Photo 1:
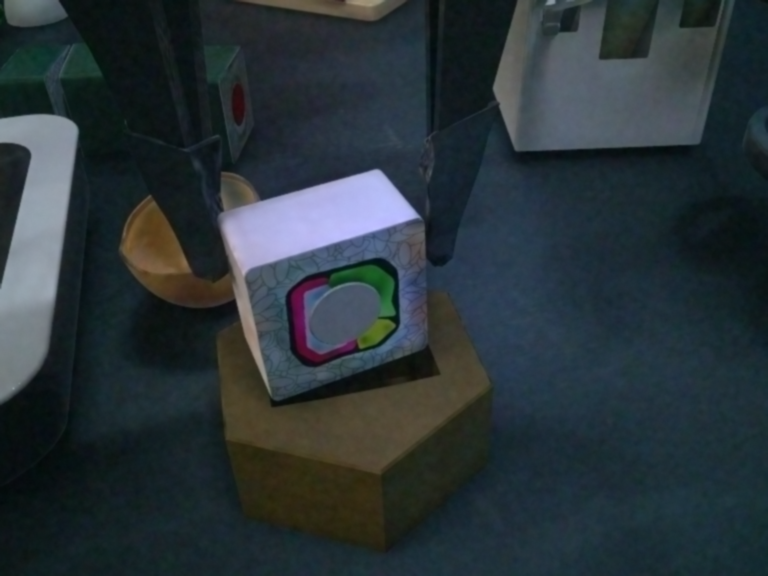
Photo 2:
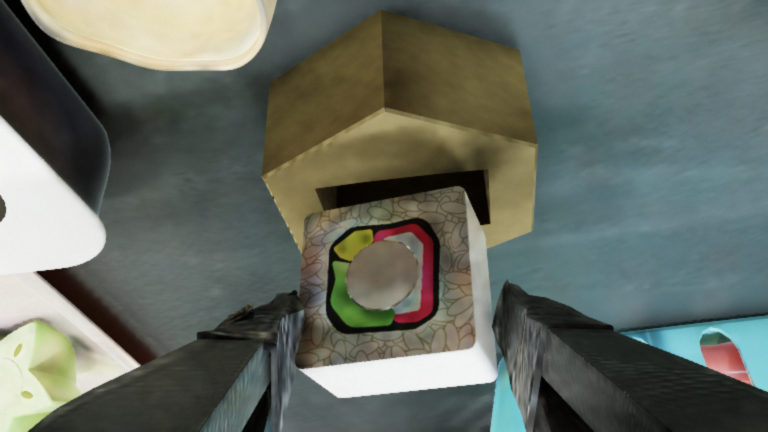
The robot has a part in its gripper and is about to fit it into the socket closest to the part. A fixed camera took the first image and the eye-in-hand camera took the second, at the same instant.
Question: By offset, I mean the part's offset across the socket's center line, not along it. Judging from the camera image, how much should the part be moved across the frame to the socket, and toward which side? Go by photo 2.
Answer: 2.5 mm toward the right
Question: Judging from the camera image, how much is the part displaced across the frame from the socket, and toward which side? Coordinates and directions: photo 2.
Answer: 2.5 mm toward the left
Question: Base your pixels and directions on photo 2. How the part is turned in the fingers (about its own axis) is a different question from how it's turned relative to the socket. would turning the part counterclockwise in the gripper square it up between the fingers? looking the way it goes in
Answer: no
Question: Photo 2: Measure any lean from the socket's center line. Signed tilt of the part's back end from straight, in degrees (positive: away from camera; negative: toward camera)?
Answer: +2°
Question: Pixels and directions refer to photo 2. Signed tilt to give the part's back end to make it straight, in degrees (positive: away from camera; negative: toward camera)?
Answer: -2°
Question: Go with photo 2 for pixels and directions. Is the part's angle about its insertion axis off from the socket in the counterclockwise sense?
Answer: Yes.
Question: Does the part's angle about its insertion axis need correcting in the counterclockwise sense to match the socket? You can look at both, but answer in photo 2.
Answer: No.
